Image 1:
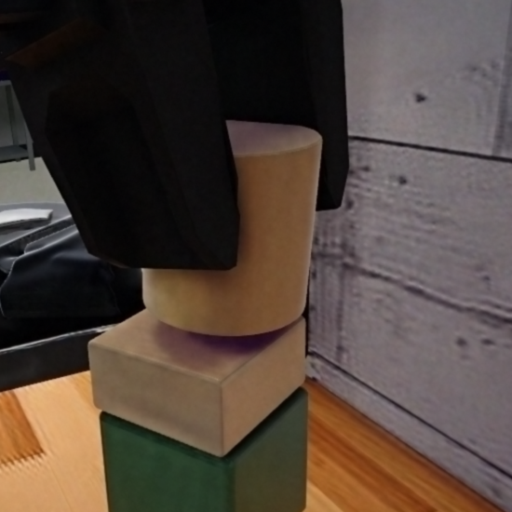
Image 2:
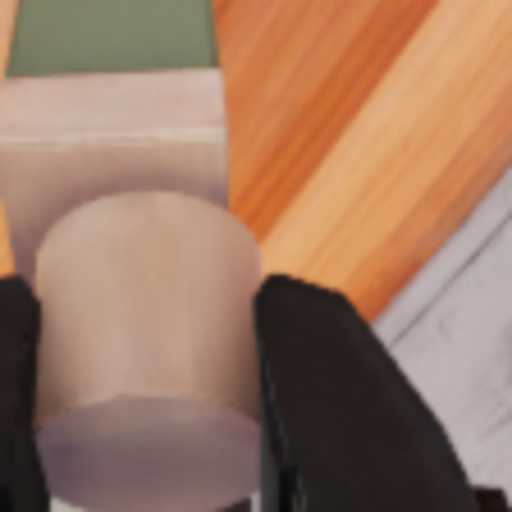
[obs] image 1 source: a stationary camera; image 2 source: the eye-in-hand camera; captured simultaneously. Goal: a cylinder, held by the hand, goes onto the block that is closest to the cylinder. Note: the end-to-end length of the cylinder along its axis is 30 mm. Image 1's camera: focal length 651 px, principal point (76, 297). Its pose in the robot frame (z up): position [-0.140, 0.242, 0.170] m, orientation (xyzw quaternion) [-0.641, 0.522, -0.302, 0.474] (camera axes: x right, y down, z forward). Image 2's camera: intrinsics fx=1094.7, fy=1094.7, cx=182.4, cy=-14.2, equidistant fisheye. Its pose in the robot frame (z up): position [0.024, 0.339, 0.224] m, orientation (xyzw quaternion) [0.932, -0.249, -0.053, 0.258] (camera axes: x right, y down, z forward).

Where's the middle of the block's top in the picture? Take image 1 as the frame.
(195, 327)

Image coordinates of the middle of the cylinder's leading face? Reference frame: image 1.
(222, 300)

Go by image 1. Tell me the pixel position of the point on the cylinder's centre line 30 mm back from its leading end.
(229, 135)

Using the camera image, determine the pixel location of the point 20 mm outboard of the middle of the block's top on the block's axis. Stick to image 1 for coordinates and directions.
(191, 223)

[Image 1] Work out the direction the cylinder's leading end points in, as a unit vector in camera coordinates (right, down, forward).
[0.05, 0.91, 0.42]

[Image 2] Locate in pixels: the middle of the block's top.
(116, 225)

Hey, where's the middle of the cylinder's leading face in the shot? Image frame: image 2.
(149, 265)

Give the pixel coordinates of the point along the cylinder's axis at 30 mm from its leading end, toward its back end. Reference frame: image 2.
(152, 464)

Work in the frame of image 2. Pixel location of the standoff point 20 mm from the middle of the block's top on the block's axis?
(114, 339)

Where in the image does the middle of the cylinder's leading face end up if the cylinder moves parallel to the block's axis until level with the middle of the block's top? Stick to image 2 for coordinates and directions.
(148, 241)

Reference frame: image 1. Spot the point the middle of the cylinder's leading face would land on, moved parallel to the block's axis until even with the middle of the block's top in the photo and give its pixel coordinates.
(222, 322)

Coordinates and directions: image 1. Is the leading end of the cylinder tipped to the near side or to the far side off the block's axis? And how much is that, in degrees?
far side, 2°

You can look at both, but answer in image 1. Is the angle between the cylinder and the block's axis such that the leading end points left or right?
left

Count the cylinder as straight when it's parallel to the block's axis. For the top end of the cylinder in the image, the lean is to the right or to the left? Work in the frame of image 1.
right

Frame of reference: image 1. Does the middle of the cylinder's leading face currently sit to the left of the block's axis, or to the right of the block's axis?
right

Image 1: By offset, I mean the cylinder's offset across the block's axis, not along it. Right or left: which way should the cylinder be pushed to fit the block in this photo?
It should be pushed to the left.

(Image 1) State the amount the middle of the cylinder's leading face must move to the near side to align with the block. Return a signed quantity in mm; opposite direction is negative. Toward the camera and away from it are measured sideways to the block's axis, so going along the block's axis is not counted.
1.6

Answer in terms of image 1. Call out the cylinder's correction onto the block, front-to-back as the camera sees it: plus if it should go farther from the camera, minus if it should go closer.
-1.6 mm
